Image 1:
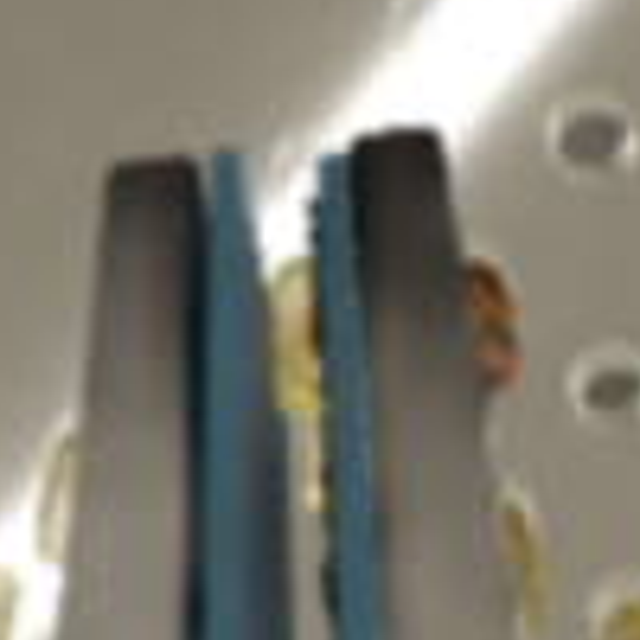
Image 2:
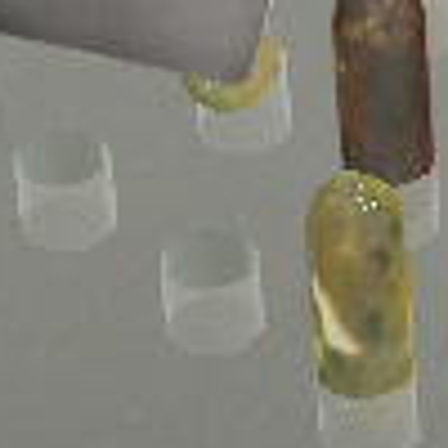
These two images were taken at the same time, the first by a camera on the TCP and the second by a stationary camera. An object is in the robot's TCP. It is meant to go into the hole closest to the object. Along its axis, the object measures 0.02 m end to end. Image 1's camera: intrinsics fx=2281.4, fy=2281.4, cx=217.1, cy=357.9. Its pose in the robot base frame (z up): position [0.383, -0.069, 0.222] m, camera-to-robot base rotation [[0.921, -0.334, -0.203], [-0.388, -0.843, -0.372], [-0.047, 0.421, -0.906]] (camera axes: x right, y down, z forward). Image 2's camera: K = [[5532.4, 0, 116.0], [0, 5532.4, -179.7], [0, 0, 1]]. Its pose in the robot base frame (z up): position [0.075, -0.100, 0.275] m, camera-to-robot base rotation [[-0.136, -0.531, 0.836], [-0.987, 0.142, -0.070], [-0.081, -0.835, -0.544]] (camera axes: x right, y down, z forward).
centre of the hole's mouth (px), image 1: (313, 187)
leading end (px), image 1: (308, 280)
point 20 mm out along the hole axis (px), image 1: (311, 288)
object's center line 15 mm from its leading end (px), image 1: (304, 361)
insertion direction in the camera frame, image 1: [0.05, -0.42, 0.91]
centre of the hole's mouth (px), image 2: (208, 259)
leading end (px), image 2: (229, 103)
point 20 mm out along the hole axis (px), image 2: (185, 6)
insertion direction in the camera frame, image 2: [0.08, 0.84, 0.54]
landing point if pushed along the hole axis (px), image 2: (243, 264)
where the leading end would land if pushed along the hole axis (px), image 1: (310, 215)
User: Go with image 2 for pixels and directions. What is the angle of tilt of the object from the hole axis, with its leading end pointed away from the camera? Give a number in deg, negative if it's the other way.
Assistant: 0
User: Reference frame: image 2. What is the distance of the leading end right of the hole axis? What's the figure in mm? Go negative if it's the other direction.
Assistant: 2.2
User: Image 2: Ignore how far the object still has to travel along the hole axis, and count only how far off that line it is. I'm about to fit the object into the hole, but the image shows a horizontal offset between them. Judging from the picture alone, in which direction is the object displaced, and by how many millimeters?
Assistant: Right, 2.2 mm.
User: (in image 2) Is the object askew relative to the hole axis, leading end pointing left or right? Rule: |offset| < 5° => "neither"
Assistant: neither
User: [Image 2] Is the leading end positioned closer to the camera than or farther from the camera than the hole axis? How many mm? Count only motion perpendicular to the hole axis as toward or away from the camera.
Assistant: closer, 0.9 mm
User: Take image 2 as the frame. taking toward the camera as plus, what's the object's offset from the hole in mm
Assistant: +0.9 mm
